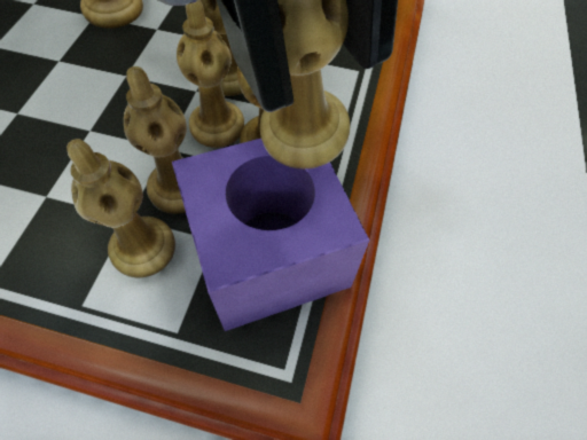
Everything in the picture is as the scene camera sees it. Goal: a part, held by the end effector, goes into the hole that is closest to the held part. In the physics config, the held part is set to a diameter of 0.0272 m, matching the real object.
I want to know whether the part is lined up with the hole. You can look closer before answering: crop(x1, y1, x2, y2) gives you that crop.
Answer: crop(100, 0, 460, 360)
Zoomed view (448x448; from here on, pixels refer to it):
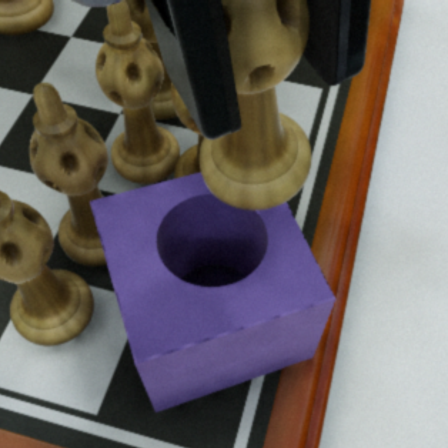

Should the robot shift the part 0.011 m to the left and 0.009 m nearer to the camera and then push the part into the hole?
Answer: No. Swing the part's tail end 5.1° to the right and 6.7° further from the camera, pivoting on its leading end. Then make that move, and push it straight in.
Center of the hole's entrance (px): (212, 238)
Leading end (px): (255, 165)
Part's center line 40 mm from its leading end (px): (246, 35)
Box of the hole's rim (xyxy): [156, 194, 267, 286]
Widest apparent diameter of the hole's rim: 111 px
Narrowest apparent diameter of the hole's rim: 92 px
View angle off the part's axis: 34.9°
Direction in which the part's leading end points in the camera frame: [0.07, 0.39, 0.92]
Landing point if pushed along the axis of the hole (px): (252, 212)
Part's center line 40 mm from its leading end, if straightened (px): (266, 17)
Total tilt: 8.4°
